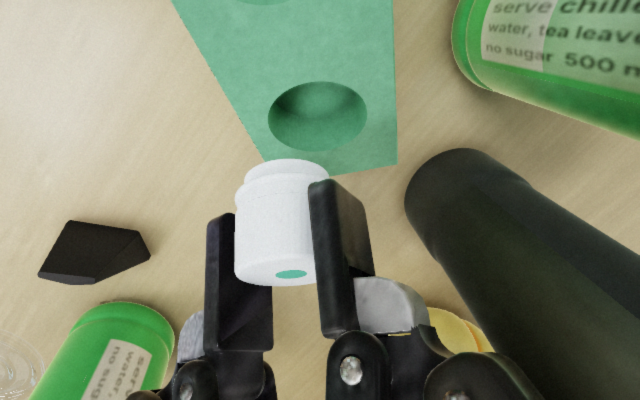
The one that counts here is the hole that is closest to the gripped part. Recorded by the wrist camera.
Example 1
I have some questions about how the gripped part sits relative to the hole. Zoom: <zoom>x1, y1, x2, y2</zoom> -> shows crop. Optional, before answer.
<zoom>100, 10, 450, 360</zoom>
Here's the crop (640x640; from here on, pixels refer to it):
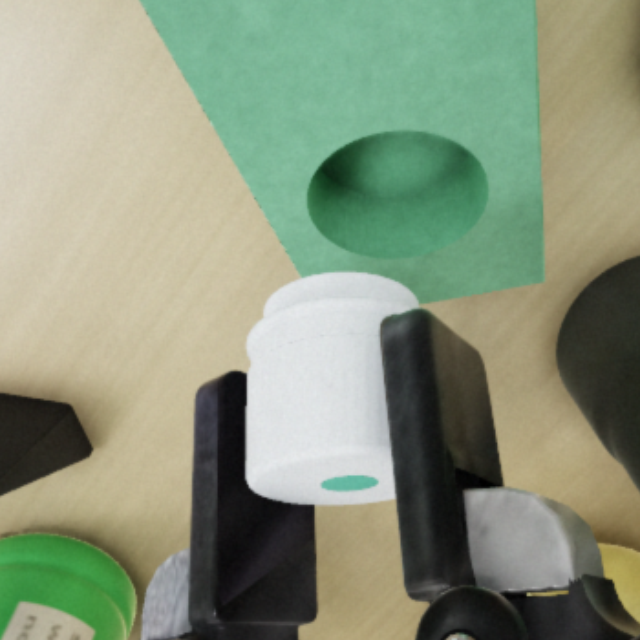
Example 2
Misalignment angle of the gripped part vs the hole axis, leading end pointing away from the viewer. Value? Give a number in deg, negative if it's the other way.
-4.4
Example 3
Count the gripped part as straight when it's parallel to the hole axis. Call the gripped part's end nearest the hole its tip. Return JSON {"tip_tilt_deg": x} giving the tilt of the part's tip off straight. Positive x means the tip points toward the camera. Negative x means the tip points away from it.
{"tip_tilt_deg": 4.4}
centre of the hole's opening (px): (398, 202)
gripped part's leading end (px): (342, 313)
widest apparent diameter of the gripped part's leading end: 155 px
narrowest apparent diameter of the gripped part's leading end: 76 px
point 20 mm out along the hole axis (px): (406, 290)
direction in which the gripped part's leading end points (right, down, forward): [-0.08, -0.90, 0.44]
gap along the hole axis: 24.2 mm
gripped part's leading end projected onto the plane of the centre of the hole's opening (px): (338, 203)
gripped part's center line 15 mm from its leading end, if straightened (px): (345, 394)
